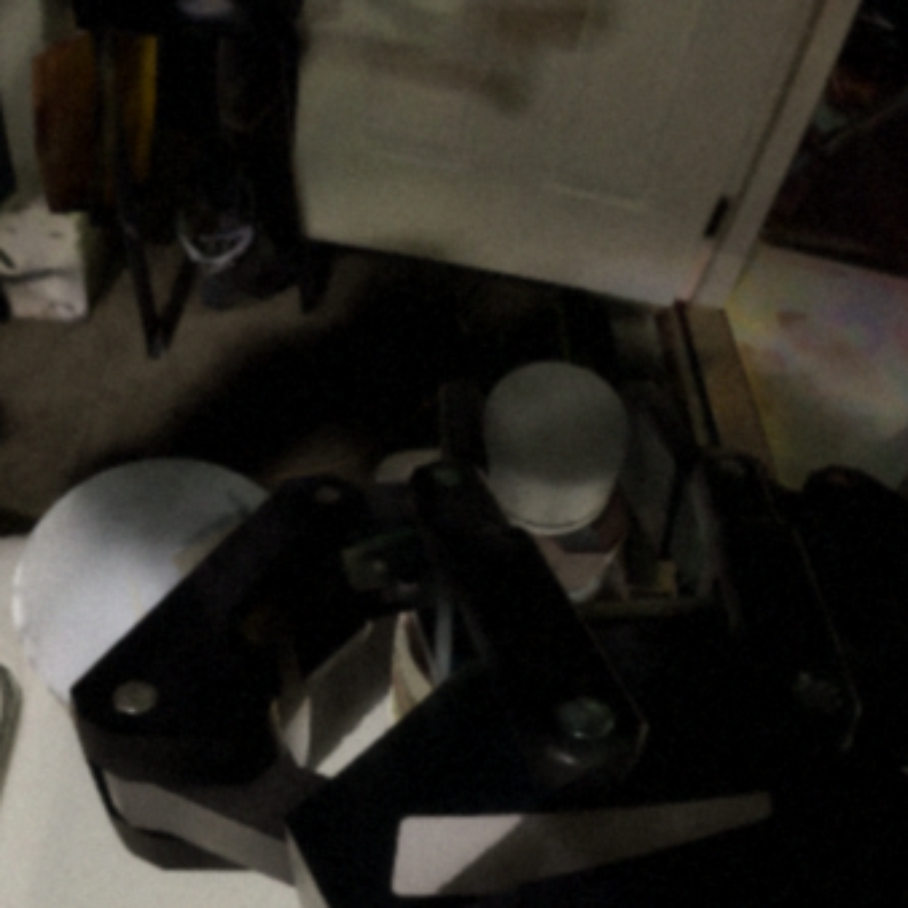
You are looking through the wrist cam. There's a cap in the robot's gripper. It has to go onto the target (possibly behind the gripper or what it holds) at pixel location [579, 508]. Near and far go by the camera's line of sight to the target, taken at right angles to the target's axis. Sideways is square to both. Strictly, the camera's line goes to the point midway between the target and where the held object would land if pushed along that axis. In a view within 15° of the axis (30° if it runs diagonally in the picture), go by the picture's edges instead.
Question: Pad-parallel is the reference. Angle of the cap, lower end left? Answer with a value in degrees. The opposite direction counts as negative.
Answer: +1

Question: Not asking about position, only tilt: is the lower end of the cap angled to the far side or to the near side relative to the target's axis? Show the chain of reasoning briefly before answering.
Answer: Lower end at (544, 469)
20 mm back along its center line: (560, 421)
If it were straight, that would be at (568, 410)
The difference has a component of 12.1 px to the near side
At about 3.68 px/mm, that's 12.1 / 3.68 = 3.3 mm
Its tail end leans asin(3.3 / 20) = 9° that way, so its lower end points to the far side
Answer: Far side
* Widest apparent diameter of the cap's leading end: 141 px
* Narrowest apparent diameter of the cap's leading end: 122 px
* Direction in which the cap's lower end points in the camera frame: [-0.04, 0.54, 0.84]
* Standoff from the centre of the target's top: 9.9 mm
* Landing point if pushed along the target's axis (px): (533, 495)
